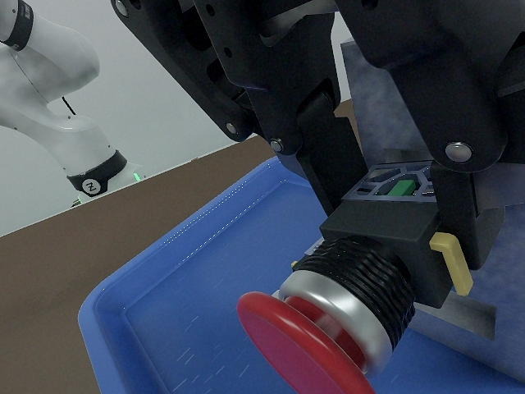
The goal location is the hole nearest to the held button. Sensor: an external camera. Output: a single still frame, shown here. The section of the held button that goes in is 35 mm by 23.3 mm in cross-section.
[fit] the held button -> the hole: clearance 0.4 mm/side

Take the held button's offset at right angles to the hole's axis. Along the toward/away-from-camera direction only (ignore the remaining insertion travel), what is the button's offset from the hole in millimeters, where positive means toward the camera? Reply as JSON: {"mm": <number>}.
{"mm": -2.6}
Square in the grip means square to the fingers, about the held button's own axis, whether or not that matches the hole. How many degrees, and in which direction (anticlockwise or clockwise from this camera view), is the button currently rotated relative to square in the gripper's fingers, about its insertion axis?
8°, anticlockwise
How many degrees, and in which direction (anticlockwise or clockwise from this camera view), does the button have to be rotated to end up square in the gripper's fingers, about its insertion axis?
8°, clockwise
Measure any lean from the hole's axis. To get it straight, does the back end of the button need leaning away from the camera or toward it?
Away from the camera
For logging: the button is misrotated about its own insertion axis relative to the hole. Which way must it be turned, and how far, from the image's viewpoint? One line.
clockwise 10 degrees
